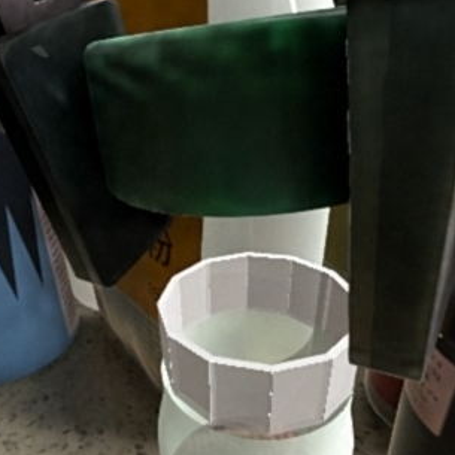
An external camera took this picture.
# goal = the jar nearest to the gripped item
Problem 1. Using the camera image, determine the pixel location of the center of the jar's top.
[257, 300]
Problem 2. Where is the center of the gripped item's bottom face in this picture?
[253, 164]
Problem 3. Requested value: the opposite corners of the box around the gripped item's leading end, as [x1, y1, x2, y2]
[108, 131, 418, 221]
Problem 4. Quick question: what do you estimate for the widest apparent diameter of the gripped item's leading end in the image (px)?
311 px
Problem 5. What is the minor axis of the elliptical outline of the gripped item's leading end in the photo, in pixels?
87 px
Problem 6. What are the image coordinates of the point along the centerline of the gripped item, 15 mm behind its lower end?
[249, 44]
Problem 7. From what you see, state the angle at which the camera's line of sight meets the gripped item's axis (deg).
75°
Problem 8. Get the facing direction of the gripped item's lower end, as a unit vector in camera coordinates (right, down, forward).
[0.12, 0.87, 0.48]
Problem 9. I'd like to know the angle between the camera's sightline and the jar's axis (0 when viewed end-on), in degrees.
55°
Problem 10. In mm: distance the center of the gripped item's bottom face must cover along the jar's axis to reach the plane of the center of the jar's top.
26.1 mm
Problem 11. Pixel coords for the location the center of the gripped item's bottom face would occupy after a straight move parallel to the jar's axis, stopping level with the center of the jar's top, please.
[248, 314]
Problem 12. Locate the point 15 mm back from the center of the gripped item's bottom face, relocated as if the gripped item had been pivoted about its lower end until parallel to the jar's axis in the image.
[256, 44]
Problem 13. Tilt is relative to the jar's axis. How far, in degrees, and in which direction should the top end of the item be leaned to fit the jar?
3° to the right
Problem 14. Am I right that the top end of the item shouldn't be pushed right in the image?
No
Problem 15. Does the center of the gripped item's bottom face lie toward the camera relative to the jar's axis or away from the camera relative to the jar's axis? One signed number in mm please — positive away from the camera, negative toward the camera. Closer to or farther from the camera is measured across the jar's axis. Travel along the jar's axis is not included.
-4.1
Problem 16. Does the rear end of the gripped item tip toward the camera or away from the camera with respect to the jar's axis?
Away
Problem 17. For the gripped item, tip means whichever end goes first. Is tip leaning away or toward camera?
toward
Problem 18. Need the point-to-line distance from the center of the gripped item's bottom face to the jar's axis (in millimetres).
4.4 mm
